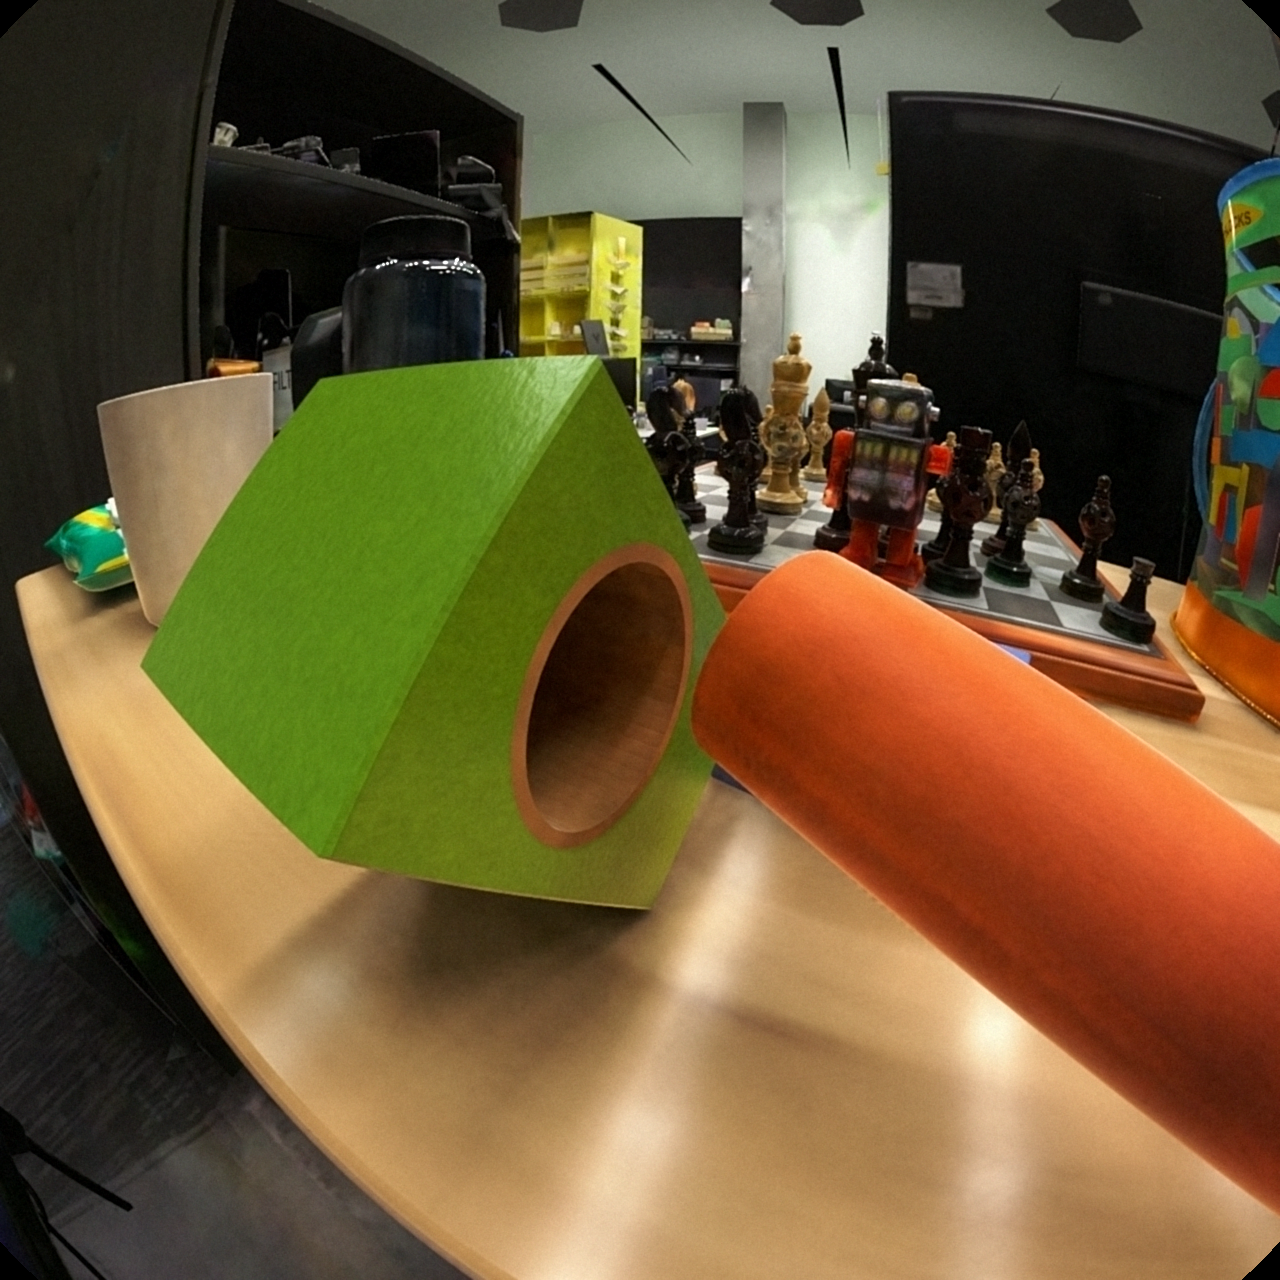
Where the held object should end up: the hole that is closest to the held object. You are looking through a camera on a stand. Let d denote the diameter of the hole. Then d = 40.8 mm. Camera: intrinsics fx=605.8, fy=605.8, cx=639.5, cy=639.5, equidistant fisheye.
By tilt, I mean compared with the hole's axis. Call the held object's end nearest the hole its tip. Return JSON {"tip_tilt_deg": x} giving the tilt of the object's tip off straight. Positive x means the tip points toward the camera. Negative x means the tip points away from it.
{"tip_tilt_deg": -12.2}
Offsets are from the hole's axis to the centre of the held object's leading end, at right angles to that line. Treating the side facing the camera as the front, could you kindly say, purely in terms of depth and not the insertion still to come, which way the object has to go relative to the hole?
Toward the front
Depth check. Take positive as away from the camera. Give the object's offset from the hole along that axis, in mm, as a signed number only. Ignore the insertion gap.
+14.6
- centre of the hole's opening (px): [619, 701]
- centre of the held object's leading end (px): [776, 657]
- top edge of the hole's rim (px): [660, 566]
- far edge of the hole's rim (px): [673, 710]
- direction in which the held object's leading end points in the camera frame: [-0.61, -0.49, 0.62]
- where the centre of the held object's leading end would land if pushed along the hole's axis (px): [683, 632]
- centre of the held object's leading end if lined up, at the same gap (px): [722, 737]
